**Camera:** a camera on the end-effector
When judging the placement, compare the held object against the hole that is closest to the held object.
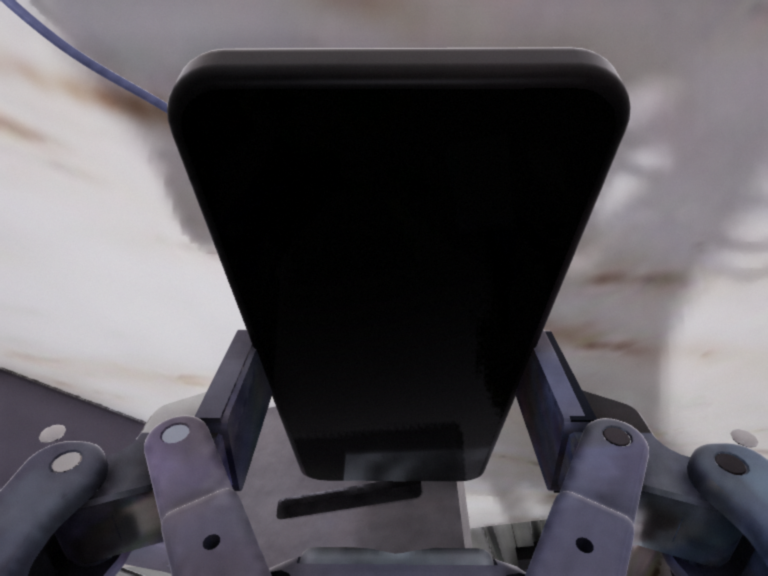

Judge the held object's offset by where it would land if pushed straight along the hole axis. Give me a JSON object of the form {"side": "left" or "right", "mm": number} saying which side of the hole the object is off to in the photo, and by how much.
{"side": "right", "mm": 32.1}
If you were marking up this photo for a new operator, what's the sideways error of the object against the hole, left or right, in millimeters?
Right, 32.1 mm
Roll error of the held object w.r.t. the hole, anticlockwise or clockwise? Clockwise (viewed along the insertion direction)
clockwise
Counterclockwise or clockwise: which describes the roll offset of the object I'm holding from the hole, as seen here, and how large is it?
Clockwise, 2°.
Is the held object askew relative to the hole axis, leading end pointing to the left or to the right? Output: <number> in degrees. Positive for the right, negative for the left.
-20
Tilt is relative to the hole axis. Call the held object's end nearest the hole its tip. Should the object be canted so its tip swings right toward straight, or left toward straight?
Right
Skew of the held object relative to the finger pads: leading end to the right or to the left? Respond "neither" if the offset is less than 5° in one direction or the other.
neither
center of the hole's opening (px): (346, 498)
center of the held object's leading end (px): (392, 471)
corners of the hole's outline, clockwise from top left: (278, 498), (420, 474), (422, 497), (275, 520)
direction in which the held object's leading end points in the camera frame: [0.01, 0.64, 0.77]
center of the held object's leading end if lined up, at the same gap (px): (322, 478)
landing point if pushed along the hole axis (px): (411, 491)
